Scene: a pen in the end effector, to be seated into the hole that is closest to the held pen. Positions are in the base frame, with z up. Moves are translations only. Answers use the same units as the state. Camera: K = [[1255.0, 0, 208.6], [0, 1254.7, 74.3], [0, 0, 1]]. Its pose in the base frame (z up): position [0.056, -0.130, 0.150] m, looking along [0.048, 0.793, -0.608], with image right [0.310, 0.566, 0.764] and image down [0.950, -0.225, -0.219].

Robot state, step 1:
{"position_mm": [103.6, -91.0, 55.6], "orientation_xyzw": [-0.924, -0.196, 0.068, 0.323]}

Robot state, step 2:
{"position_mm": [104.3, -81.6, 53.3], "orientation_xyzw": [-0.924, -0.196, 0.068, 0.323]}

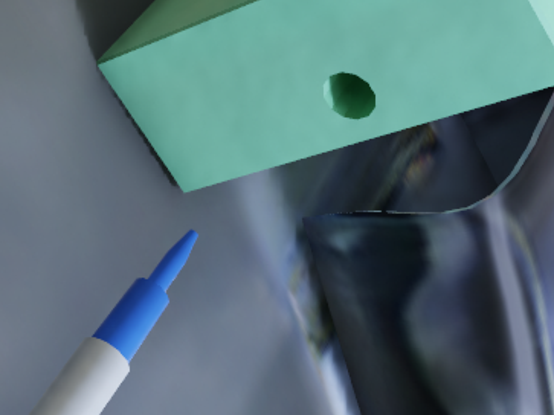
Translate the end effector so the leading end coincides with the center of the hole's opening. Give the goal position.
[97.6, -48.3, 57.3]
